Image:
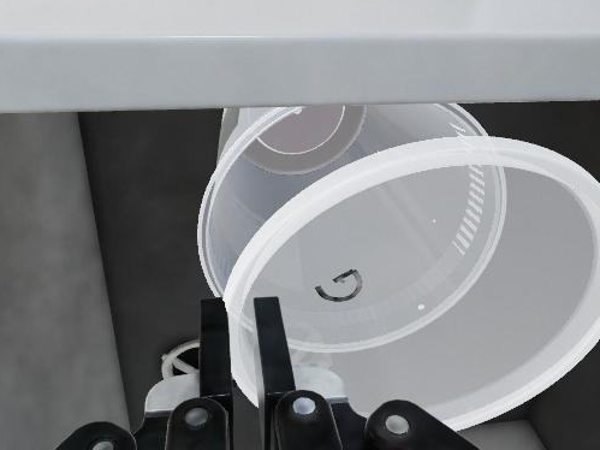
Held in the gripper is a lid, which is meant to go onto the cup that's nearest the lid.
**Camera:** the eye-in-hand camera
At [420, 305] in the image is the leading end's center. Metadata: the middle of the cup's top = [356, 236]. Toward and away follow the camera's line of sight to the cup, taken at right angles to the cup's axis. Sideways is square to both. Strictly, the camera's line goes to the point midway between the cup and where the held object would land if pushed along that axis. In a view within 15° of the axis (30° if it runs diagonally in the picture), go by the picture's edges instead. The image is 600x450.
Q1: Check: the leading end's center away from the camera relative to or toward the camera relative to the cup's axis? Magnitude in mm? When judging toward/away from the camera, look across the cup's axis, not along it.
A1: 0.4 mm toward

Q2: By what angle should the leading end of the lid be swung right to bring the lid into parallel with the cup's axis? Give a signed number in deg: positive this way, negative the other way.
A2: -3.5

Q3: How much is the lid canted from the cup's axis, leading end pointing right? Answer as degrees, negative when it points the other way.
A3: +3.5

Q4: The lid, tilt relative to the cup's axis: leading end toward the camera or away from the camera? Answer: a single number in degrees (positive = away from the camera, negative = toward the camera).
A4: -4.8

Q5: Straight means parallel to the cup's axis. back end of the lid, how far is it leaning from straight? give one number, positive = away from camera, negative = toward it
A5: +4.8°

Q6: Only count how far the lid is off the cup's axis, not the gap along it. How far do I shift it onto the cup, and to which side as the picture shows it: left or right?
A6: 8.5 mm to the left
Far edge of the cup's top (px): [408, 336]
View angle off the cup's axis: 35.6°
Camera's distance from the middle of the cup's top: 21.2 cm
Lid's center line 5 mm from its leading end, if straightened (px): [426, 316]
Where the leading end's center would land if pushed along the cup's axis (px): [377, 225]
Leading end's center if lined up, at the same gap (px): [395, 318]
